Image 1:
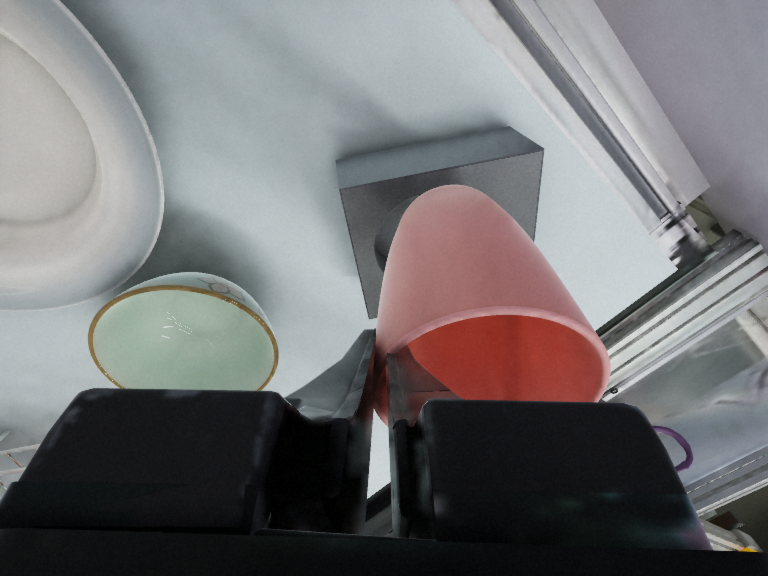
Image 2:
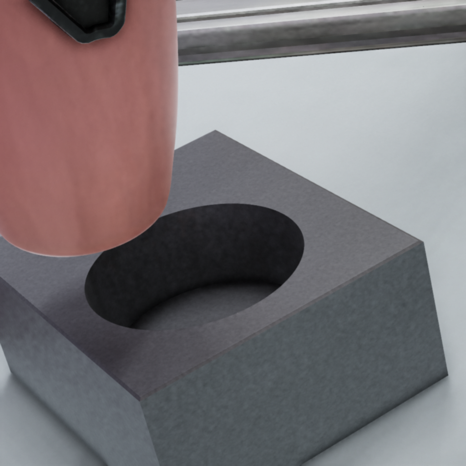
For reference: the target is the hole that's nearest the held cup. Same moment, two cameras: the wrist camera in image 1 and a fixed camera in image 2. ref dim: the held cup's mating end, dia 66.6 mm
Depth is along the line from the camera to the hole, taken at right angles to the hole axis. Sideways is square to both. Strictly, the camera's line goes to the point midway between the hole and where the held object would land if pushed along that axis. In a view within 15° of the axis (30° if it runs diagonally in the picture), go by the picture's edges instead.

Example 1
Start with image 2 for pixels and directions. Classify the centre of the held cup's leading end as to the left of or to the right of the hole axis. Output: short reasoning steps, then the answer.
Leading end at (81, 204), hole at (193, 263)
Gap along the axis ≈ 34.0 mm
Pushed straight in, it lands at (110, 296)
Its miss has a component of 89.2 px to the left
Scale that way ≈ 3.16 px/mm
Offset = 89.2 / 3.16 = 28.2 mm
So: Left
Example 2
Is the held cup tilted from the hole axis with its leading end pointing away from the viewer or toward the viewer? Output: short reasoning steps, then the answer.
If it were straight, the held cup would be seen about 62° from end-on
It's seen about 55° from end-on
Its back end leans 62 - 55 = 7° toward the viewer, so its leading end points away from the viewer
So: Away
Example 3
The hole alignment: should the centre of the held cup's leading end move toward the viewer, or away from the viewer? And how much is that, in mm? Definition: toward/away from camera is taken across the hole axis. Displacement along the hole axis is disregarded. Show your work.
Image 2: leading end at (81, 204), hole at (193, 263)
Image 1: leading end at (448, 229), hole at (428, 244)
Let g be the gap along the axis, d the offset away from image 2's camera, and s the offset to the right in image 2
s ≈ -28.2 mm
In image 2 it looks 26.1 mm out along the axis: 0.86 g + 0.51 d + 0.02 s = 26.1
In image 1 it looks 13.3 mm across the axis (right is positive): 0.79 d - 0.62 s = 13.3
Solving: g = 34.1 mm, d = -5.3 mm
So: Away, 5.3 mm
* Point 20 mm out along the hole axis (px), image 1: (435, 260)
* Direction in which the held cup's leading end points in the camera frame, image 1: [0.01, -0.64, 0.77]
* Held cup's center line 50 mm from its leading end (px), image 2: (53, 64)
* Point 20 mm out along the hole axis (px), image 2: (179, 210)
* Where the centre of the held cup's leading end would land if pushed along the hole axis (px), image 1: (433, 203)
